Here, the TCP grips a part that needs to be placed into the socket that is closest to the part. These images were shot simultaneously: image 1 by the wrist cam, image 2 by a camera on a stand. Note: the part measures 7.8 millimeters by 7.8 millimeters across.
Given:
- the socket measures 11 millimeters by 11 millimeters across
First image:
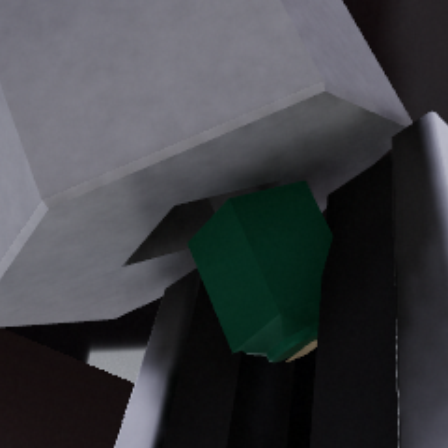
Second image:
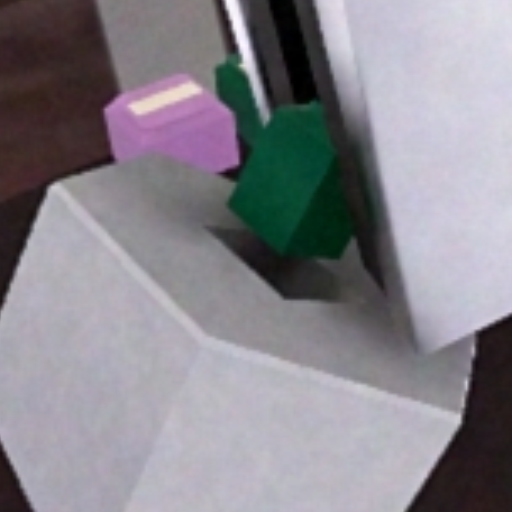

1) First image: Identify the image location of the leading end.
(246,211)
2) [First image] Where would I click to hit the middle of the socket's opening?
(202,223)
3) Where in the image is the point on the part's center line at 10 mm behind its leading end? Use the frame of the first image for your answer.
(298,326)
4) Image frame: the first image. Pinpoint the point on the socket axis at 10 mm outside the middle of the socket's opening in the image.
(251,335)
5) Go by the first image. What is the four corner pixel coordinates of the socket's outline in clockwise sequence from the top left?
(174,205), (283,179), (226,238), (120,267)
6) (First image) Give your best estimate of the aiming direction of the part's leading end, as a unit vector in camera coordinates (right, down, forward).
[-0.42, -0.79, 0.44]
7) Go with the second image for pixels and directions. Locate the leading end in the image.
(282,233)
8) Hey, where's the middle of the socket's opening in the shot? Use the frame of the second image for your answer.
(286,264)
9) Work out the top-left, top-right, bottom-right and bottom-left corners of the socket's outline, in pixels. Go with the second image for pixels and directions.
(201,225), (287,235), (368,303), (284,300)
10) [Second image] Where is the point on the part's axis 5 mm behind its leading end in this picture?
(309,183)
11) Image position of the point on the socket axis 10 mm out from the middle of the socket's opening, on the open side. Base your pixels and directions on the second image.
(342,160)
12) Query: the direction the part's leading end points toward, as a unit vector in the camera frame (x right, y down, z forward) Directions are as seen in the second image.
[-0.50, 0.81, 0.30]
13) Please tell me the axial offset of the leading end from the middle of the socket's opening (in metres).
0.0012 m
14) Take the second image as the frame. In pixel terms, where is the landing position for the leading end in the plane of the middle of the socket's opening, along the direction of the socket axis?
(276,244)
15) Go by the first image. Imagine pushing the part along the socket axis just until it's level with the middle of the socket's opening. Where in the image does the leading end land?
(240,198)
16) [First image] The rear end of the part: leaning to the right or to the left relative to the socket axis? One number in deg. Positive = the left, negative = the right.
1
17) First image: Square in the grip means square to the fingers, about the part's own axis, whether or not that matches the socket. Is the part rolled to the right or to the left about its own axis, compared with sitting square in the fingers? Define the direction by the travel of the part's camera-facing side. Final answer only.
Left
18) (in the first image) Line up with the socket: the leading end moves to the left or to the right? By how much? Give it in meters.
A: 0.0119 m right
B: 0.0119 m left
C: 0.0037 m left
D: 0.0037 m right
C
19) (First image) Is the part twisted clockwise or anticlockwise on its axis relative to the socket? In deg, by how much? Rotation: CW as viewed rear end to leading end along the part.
0°
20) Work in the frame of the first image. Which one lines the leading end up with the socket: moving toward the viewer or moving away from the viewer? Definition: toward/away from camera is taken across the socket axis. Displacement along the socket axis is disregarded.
Away
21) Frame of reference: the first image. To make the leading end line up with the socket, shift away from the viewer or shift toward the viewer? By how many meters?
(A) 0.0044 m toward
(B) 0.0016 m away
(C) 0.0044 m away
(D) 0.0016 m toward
B
